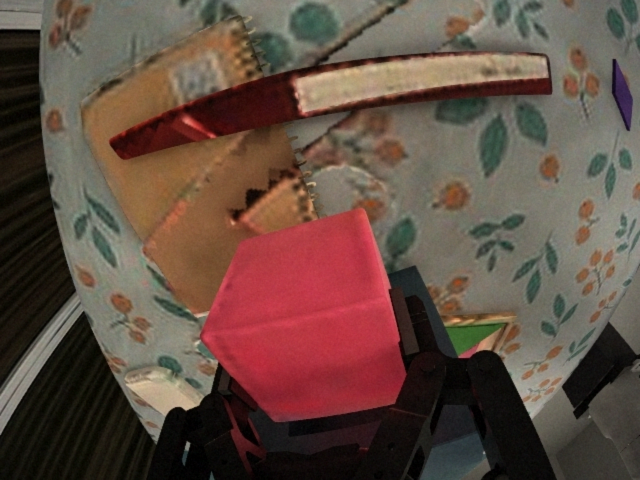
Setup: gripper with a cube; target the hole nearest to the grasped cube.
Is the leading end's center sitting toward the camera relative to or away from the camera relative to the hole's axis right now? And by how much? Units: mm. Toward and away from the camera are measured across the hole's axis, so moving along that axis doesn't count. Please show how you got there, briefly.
Leading end at [341, 358], hole at [344, 378]
Gap along the axis ≈ 30.5 mm
Pushed straight in, it lands at [356, 387]
Its miss has a component of 13.0 px toward the camera
Scale that way ≈ 1.22 px/mm
Offset = 13.0 / 1.22 = 10.7 mm
Answer: 10.7 mm toward
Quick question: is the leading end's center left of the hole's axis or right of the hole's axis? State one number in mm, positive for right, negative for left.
4.1
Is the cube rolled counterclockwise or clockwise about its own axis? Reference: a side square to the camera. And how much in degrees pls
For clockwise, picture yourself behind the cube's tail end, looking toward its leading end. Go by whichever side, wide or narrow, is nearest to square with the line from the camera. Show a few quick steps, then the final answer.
Across its leading end, its midline runs from [281, 369] to [406, 343]
Square to the camera, that would run from [281, 383] to [400, 330]
So it's rolled about 17° clockwise
Answer: 17° clockwise
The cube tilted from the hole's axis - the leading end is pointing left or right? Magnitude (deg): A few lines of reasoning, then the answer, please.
Leading end at [341, 358]
50 mm back along its center line: [311, 292]
If it were straight, that would be at [308, 292]
The difference has a component of 2.5 px right
At about 2.2 px/mm, that's 2.5 / 2.2 = 1.1 mm
Its tail end leans asin(1.1 / 50) = 1° that way, so its leading end points left
Answer: 1° left
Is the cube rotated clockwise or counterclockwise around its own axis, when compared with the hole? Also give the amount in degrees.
2° clockwise
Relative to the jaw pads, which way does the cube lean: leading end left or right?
Left
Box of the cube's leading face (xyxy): [275, 300, 420, 423]
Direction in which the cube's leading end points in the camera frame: [0.31, 0.83, 0.47]
